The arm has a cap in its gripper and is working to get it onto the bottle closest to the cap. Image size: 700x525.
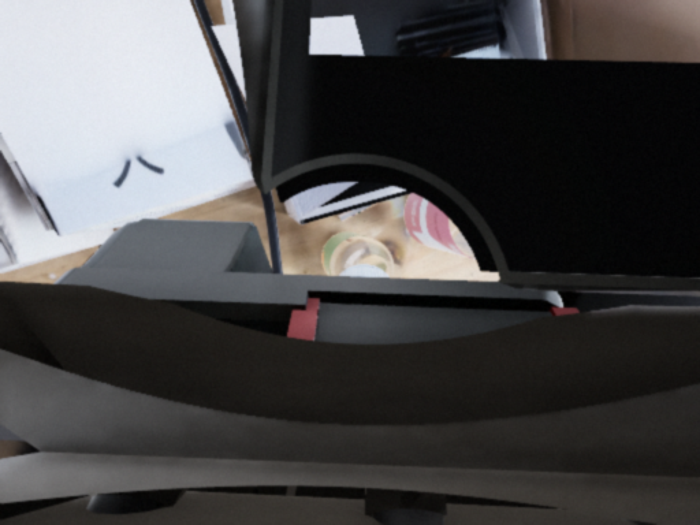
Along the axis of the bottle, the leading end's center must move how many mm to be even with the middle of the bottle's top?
30 mm
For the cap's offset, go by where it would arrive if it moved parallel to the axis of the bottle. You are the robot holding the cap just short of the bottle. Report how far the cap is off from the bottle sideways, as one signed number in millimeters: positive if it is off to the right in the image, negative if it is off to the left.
-22 mm
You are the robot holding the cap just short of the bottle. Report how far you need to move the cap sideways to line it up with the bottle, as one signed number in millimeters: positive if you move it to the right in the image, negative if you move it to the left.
+22 mm
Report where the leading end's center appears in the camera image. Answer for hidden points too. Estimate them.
[363, 295]
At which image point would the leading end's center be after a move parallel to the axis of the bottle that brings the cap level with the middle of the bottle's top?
[348, 281]
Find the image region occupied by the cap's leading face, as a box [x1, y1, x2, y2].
[331, 264, 395, 325]
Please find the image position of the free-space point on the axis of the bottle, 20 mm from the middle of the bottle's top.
[396, 289]
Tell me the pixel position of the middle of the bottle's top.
[383, 281]
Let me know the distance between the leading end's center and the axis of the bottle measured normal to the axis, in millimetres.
22 mm
